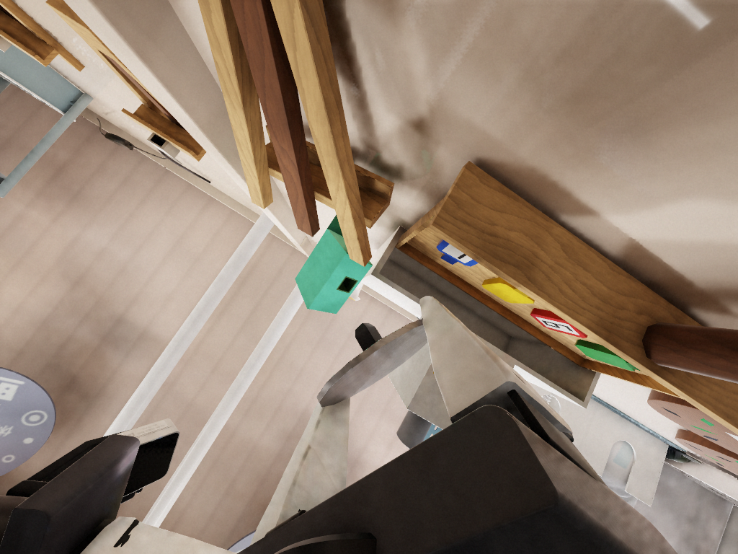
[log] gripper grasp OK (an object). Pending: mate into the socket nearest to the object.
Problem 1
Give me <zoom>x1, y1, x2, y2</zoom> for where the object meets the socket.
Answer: <zoom>280, 250, 440, 410</zoom>
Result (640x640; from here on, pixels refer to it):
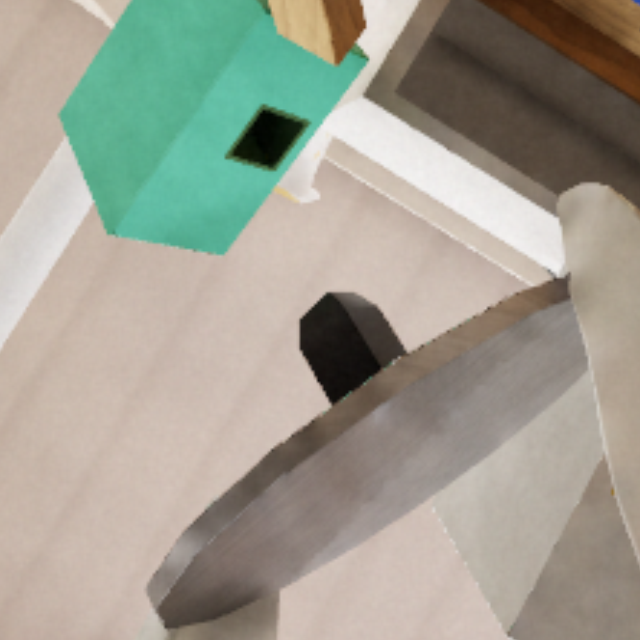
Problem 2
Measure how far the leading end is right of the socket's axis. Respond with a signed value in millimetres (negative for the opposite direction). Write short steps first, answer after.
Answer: Leading end at (325, 305), socket at (268, 139)
Gap along the axis ≈ 35.4 mm
Pushed straight in, it lands at (237, 159)
Its miss has a component of 37.2 px left
Scale that way ≈ 5.6 px/mm
Offset = 37.2 / 5.6 = 6.6 mm
So: -6.6
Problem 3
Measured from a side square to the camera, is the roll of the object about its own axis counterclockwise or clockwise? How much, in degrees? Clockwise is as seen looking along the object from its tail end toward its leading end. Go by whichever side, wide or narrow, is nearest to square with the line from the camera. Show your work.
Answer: Across its leading end, its midline runs from (308, 321) to (343, 288)
Square to the camera, that would run from (303, 320) to (348, 290)
So it's rolled about 29° counterclockwise
So: counterclockwise, 29°
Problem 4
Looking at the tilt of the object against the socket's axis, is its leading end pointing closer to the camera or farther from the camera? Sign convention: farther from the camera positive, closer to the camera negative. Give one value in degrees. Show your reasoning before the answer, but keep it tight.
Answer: If it were straight, the object would be seen about 58° from end-on
It's seen about 70° from end-on
Its tail end leans 70 - 58 = 12° farther from the camera, so its leading end points closer to the camera
So: -12
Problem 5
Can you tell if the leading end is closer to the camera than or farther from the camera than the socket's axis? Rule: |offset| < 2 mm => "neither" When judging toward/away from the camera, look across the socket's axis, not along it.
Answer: neither
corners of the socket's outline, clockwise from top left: (263, 109), (305, 124), (273, 167), (230, 155)
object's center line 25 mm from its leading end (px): (416, 453)
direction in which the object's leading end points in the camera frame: [-0.51, -0.70, 0.50]
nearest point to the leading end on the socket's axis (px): (362, 280)
